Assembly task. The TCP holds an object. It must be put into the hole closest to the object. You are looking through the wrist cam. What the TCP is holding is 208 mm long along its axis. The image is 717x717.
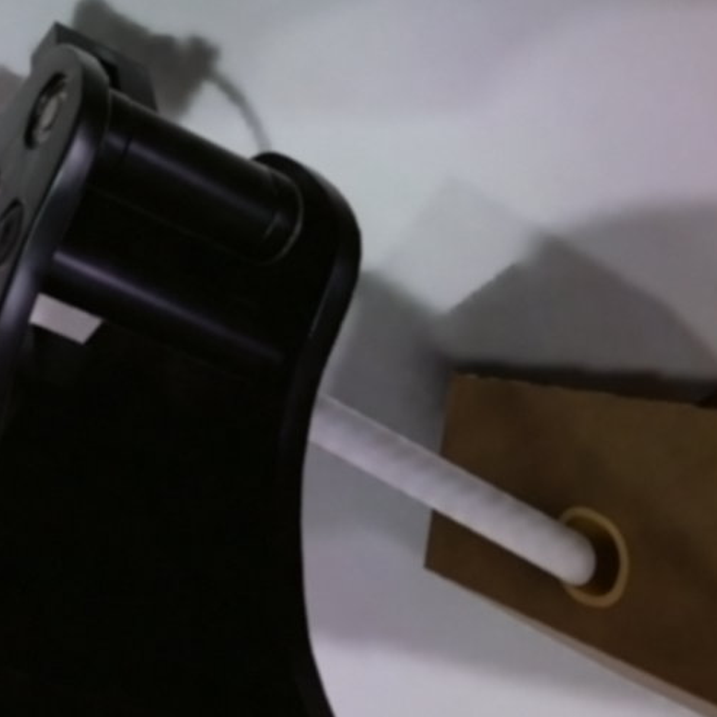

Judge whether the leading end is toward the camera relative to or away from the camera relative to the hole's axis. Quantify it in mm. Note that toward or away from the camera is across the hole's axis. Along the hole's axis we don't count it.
Away, 1.7 mm
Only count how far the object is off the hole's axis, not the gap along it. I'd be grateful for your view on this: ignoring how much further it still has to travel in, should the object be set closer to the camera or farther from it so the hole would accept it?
closer
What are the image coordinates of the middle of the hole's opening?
(587, 554)
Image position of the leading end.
(574, 558)
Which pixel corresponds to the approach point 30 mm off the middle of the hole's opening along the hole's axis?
(436, 471)
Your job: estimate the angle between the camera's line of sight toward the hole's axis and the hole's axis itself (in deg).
43°
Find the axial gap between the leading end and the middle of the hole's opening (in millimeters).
0.5 mm
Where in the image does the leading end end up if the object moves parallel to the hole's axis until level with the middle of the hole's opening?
(576, 559)
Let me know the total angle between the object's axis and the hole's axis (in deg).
0°
